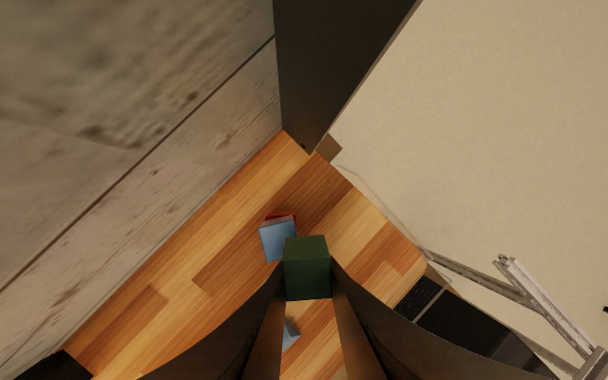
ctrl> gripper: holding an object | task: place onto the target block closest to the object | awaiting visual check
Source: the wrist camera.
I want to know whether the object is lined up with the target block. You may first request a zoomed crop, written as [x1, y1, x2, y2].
[230, 180, 390, 340]
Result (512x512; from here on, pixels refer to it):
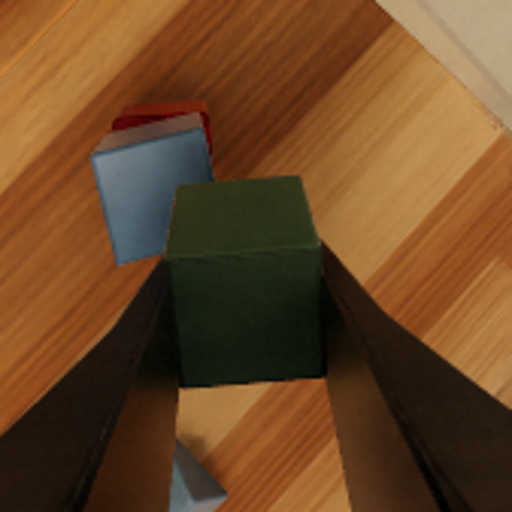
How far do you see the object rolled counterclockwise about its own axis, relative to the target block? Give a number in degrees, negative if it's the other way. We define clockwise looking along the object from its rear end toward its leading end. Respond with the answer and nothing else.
-8
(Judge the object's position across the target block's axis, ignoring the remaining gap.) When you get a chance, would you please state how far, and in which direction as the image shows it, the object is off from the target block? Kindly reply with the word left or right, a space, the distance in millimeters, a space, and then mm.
right 19.5 mm
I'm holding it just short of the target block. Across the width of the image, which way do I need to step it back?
To the left.
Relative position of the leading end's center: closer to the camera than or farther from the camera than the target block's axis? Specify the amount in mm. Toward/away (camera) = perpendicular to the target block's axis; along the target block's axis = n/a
7.9 mm farther
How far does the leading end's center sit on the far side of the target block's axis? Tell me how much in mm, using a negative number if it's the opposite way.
7.9
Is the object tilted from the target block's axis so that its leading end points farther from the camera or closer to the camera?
closer
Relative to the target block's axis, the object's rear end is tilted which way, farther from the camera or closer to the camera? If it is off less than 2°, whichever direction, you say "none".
farther
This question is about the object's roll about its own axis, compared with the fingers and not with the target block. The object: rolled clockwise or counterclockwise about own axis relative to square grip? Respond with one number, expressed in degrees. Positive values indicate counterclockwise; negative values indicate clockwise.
1
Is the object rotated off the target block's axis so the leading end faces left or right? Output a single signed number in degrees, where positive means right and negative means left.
5
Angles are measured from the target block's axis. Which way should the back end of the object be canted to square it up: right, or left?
It should be canted right.
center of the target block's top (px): x=159, y=196
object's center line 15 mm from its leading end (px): x=245, y=274
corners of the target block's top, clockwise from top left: x=88, y=154, x=202, y=126, x=228, y=238, x=115, y=268
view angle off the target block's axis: 16°
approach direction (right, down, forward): [-0.10, 0.00, 1.00]
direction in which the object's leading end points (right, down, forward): [-0.02, -0.22, 0.98]
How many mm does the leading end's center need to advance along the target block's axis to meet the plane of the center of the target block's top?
Unclear at this size: roughly 3 to 20 mm. A closer look would help.
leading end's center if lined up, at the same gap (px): x=157, y=211
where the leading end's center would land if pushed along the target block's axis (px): x=238, y=217
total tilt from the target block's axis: 13°
